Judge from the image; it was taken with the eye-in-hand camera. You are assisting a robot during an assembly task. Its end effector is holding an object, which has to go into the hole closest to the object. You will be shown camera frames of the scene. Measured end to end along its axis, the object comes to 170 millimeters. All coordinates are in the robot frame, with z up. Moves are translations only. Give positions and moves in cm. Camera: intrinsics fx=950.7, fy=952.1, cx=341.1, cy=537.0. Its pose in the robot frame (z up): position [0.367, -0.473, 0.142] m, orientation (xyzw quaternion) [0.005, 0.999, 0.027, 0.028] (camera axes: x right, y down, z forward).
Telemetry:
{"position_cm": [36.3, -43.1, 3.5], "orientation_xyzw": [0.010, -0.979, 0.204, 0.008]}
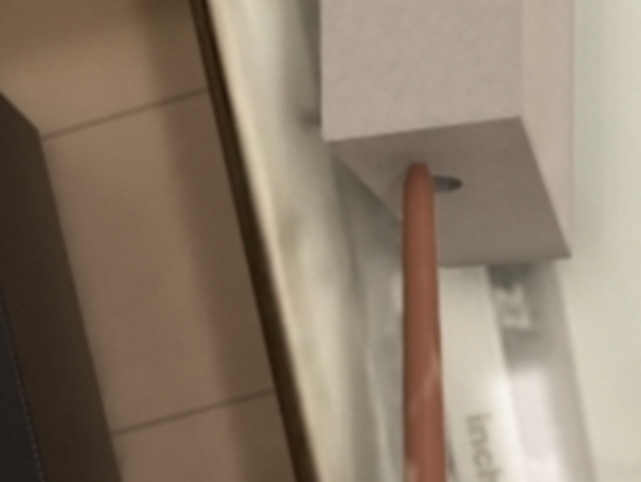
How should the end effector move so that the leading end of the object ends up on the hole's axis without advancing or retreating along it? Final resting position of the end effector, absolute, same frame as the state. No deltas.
[36.1, -43.1, 2.8]
